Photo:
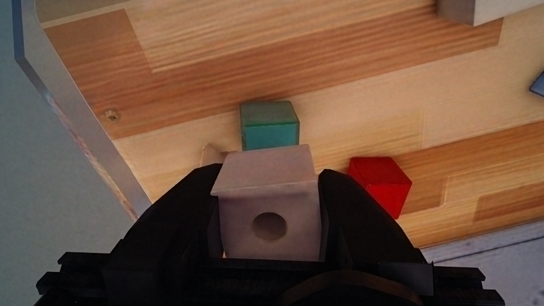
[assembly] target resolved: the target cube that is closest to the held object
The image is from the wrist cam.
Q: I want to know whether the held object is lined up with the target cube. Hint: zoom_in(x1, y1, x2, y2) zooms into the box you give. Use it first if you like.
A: zoom_in(130, 46, 390, 306)
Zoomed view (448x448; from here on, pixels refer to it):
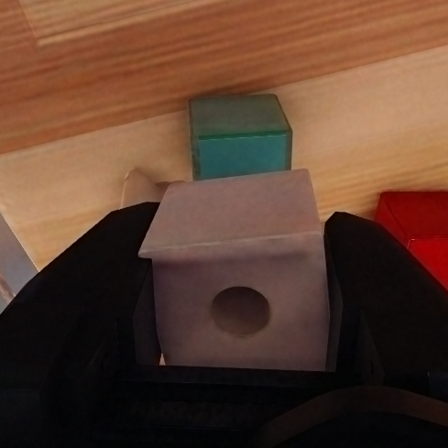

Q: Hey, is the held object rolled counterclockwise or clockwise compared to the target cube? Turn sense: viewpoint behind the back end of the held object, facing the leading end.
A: counterclockwise

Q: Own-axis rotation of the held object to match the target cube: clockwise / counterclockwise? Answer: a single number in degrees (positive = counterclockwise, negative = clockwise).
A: -7

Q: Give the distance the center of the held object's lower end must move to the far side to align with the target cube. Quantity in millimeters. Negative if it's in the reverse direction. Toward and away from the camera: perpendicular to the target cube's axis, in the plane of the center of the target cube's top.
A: 10

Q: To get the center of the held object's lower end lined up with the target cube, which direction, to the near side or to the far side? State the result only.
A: far side

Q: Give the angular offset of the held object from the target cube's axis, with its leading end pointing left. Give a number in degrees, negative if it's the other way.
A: -7

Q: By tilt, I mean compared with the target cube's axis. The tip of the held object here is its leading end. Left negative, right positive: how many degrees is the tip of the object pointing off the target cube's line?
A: 7°

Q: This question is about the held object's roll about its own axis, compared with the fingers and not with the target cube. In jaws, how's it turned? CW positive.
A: -9°

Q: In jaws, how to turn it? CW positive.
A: +9°

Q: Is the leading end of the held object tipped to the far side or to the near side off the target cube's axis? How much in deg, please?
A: far side, 11°

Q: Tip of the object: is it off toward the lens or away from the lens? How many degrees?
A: Away from the lens, 11°

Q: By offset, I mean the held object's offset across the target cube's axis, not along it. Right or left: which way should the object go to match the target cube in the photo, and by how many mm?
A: Right, 2 mm

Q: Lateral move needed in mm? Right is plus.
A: 2 mm
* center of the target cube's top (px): (243, 179)
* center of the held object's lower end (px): (246, 235)
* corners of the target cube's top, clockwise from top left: (190, 137), (293, 131), (289, 215), (197, 223)
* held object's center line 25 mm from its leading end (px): (241, 304)
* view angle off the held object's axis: 29°
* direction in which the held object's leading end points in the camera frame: [0.04, -0.40, 0.92]
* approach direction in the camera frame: [-0.12, -0.53, 0.84]
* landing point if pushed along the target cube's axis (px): (230, 151)
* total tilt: 13°
